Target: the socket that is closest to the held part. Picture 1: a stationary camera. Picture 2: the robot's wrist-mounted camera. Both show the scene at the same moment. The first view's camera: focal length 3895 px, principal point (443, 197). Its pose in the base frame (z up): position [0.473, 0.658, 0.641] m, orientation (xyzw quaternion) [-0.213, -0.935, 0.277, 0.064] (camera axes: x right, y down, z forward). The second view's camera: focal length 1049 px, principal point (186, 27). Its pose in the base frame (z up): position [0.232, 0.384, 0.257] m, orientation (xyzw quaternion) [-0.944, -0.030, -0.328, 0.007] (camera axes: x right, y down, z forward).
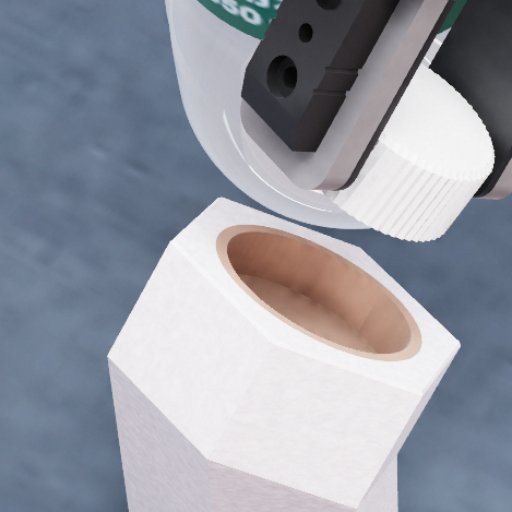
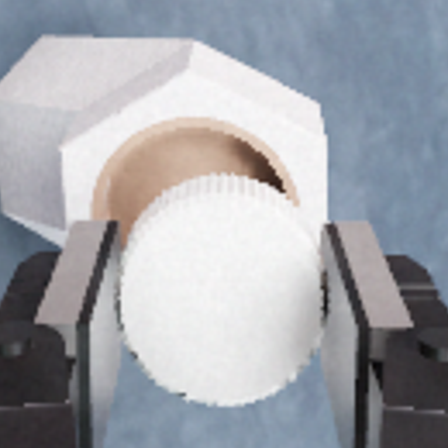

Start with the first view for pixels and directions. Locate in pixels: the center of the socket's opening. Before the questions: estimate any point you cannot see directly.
(319, 291)
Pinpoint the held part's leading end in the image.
(366, 171)
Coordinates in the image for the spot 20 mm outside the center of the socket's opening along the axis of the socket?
(377, 189)
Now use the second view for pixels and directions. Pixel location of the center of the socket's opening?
(195, 217)
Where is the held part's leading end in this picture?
(222, 274)
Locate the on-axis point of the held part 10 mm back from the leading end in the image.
(221, 293)
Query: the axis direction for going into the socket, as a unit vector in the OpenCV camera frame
[0.06, -0.21, 0.98]
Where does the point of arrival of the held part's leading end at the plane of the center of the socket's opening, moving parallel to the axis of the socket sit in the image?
(226, 215)
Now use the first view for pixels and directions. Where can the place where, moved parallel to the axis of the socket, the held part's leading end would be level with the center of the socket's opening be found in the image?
(298, 292)
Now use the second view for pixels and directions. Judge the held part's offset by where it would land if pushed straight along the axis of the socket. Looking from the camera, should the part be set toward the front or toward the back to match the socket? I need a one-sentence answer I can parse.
It should be set toward the back.
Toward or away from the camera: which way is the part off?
Toward the camera
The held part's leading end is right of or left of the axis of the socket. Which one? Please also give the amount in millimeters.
5.4 mm right
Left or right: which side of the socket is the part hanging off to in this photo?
right
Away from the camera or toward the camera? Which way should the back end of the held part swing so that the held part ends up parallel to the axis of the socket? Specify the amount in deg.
10° away
